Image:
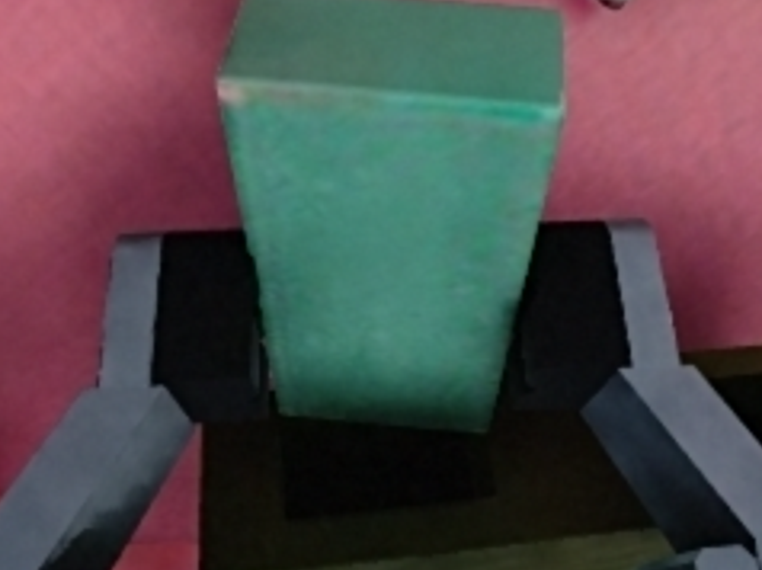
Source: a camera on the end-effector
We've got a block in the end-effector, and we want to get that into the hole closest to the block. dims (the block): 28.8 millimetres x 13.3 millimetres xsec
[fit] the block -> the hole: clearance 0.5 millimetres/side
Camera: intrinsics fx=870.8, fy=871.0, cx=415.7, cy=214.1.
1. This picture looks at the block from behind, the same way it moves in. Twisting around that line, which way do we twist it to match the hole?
Counterclockwise.
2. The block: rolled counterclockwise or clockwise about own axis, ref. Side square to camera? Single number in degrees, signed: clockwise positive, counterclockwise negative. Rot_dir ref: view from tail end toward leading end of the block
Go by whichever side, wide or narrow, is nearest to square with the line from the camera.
4
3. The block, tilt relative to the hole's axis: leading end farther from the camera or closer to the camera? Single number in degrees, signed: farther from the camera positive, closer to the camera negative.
-1
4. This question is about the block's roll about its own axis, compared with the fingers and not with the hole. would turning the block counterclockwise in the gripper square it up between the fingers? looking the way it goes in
yes
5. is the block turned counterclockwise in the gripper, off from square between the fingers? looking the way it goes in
no
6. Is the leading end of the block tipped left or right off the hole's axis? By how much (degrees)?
right, 1°
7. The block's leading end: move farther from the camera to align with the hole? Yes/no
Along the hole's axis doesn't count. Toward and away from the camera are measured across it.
no
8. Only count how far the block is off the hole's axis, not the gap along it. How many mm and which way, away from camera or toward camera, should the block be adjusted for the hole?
8 mm toward the camera.
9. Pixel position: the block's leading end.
(387, 382)
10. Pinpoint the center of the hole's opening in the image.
(384, 458)
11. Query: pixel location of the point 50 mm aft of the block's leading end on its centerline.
(394, 138)
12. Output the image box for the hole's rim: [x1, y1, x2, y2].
[275, 401, 497, 521]
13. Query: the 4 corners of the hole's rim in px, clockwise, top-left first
(275, 421), (478, 401), (497, 496), (279, 521)
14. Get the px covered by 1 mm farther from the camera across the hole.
6.8
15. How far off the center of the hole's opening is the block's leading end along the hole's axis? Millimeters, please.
7 mm
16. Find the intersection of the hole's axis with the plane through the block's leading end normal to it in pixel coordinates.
(386, 439)
